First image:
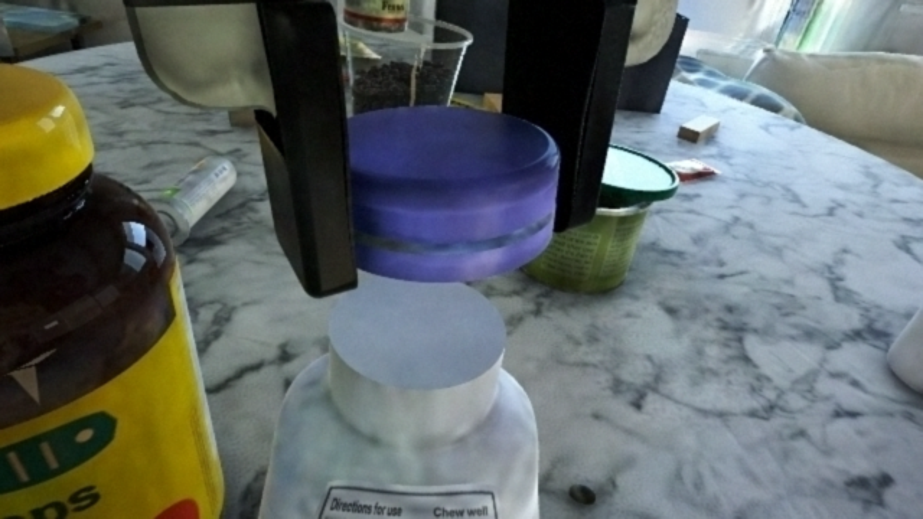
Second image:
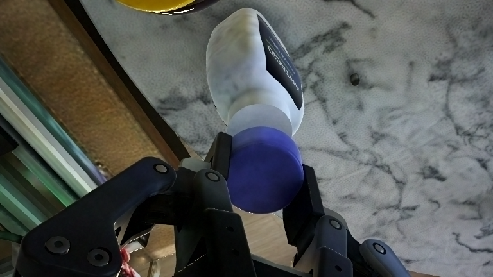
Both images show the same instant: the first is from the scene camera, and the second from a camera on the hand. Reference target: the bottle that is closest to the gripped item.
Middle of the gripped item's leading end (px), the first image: (436, 221)
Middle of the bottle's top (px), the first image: (418, 322)
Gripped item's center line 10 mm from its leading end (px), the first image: (435, 167)
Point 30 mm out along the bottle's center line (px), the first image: (431, 187)
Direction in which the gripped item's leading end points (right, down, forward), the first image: [-0.02, 0.86, 0.51]
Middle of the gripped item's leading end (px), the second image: (260, 163)
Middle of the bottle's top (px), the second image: (259, 133)
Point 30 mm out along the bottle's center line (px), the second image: (262, 167)
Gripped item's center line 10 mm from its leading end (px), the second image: (261, 174)
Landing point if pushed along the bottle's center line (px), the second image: (259, 136)
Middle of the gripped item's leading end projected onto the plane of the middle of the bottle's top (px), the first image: (425, 328)
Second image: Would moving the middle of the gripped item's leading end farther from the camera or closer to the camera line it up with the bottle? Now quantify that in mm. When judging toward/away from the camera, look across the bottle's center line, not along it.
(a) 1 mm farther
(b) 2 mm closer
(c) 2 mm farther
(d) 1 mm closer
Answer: b
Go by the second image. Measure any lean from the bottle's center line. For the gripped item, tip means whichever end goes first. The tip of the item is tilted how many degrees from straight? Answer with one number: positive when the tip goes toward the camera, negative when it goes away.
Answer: -6.3°
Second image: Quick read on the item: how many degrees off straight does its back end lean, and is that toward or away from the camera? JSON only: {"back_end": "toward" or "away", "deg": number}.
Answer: {"back_end": "toward", "deg": 6.3}
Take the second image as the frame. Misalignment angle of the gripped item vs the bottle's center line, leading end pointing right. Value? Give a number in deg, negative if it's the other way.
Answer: 0.3
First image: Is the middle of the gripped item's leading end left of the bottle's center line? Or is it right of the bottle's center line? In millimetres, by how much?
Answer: 1 mm right
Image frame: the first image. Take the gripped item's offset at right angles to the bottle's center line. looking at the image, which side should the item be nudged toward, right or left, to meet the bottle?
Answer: left
